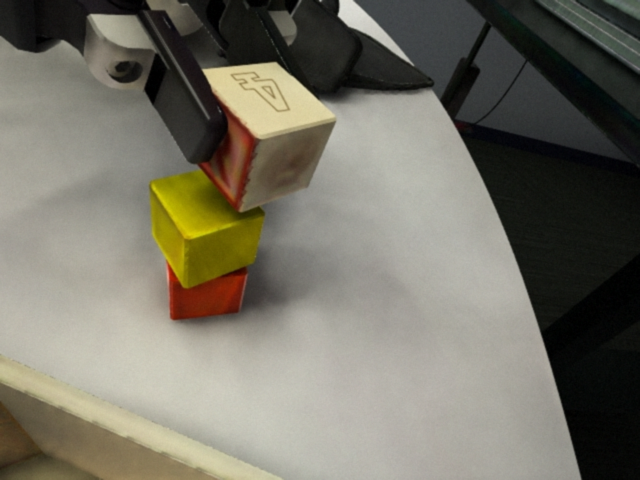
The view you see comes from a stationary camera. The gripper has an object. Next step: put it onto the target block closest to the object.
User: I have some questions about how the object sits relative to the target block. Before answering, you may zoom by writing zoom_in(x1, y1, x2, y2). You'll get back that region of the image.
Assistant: zoom_in(110, 20, 390, 300)
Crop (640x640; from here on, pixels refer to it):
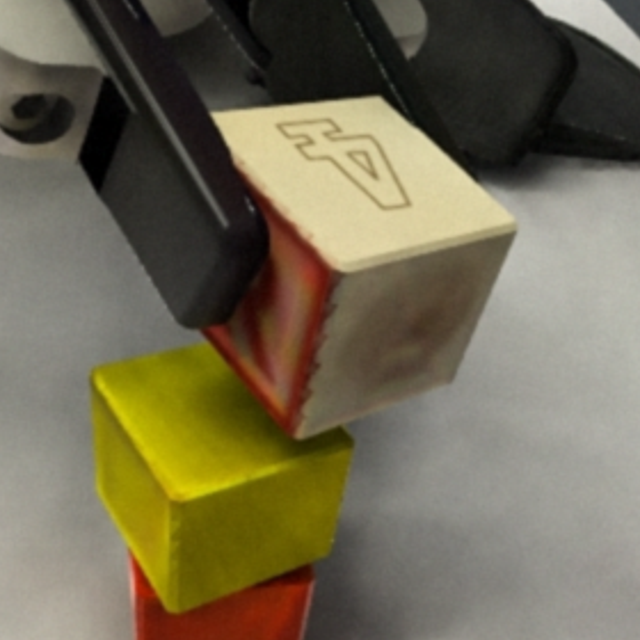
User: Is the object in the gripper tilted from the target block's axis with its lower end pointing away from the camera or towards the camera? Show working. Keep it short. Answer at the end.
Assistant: If it were straight, the object would be seen about 53° from end-on
It's seen about 49° from end-on
Its tail end leans 53 - 49 = 4° towards the camera, so its lower end points away from the camera
Answer: away
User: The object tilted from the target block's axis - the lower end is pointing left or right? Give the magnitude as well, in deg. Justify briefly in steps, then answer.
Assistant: Lower end at (318, 344)
20 mm back along its center line: (349, 228)
If it were straight, that would be at (338, 220)
The difference has a component of 11.5 px right
At about 7.92 px/mm, that's 11.5 / 7.92 = 1.5 mm
Its tail end leans asin(1.5 / 20) = 4° that way, so its lower end points left
Answer: 4° left
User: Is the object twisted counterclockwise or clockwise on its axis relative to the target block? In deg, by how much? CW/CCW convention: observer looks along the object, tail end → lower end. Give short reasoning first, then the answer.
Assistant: Across its lower end, its midline runs from (259, 279) to (381, 413)
Matched to the target block, that would run from (269, 277) to (371, 416)
So it's rolled about 6° counterclockwise
Answer: 6° counterclockwise
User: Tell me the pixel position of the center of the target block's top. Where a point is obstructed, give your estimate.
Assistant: (224, 403)
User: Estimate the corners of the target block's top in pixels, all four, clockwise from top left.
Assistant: (84, 363), (266, 326), (361, 443), (173, 501)
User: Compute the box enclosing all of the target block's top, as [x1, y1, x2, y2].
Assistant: [84, 326, 361, 501]
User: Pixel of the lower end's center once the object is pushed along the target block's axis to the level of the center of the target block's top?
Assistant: (306, 416)
